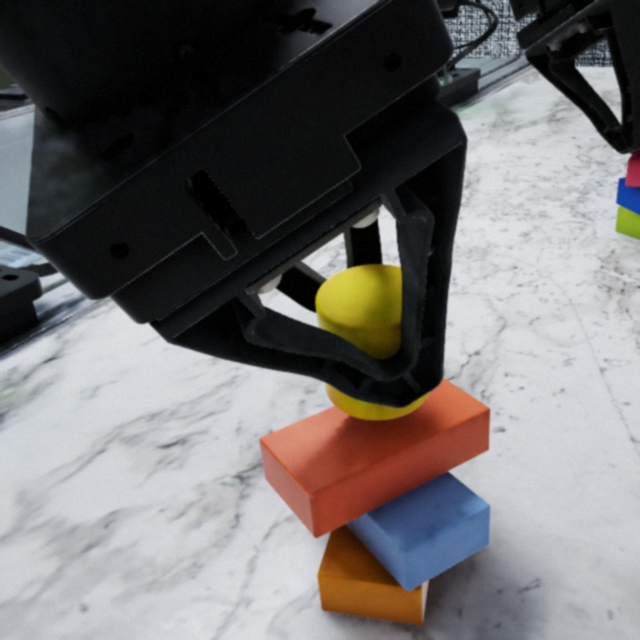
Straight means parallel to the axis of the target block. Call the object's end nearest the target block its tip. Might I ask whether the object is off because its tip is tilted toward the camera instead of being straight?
No
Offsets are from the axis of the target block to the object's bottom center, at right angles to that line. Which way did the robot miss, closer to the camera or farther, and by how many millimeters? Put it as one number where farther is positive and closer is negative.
+4.5 mm
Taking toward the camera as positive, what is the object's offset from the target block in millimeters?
-4.5 mm
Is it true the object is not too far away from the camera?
No
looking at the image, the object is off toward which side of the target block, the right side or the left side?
the right side
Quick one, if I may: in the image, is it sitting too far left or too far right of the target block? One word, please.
right
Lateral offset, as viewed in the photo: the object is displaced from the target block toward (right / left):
Right
